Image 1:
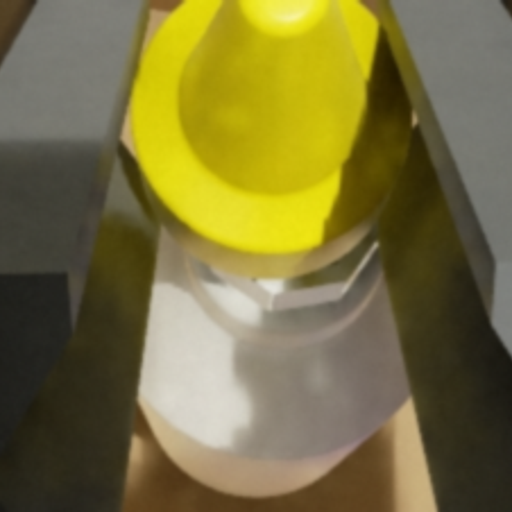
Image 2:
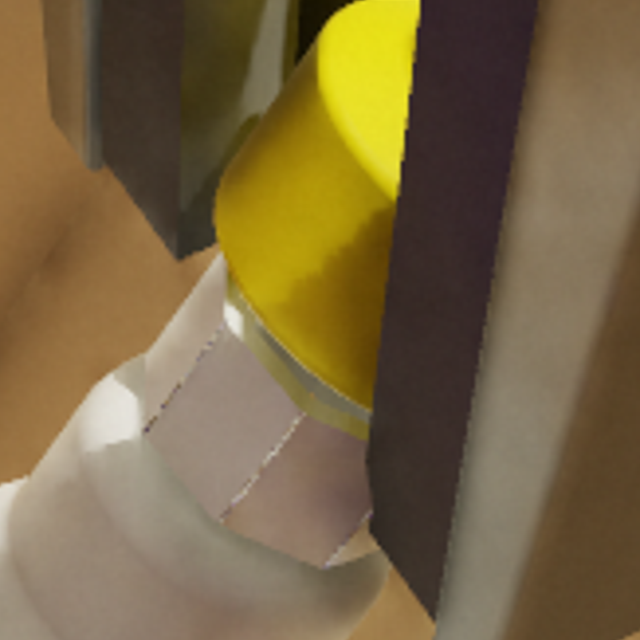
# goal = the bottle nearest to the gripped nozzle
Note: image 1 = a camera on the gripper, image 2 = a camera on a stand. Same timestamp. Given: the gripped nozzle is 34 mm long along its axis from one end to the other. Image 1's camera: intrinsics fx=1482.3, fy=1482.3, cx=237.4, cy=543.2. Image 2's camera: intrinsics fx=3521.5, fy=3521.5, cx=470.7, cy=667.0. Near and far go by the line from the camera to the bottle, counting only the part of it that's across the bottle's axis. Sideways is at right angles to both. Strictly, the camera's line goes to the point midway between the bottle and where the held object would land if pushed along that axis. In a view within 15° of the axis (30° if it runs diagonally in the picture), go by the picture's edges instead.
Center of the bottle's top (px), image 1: (294, 196)
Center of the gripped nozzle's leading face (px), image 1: (267, 153)
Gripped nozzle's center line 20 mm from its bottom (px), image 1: (276, 69)
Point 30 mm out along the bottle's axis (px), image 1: (318, 69)
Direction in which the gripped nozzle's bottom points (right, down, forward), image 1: [-0.01, 0.01, 1.00]
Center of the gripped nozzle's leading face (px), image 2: (383, 298)
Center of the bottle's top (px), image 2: (354, 339)
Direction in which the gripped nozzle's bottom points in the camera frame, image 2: [-0.53, 0.62, 0.58]
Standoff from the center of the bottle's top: 0.5 mm
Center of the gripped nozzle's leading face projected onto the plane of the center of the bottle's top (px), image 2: (378, 304)
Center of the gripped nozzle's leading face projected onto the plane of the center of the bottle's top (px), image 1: (267, 155)
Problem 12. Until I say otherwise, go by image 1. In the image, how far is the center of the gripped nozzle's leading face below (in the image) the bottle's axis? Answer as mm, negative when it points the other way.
-3.3
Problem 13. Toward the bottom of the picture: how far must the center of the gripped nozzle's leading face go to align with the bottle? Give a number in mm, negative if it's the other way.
3.3
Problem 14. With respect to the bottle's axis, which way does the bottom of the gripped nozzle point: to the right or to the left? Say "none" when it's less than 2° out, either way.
none
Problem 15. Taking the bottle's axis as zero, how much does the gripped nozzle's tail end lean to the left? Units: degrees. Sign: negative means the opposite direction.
0
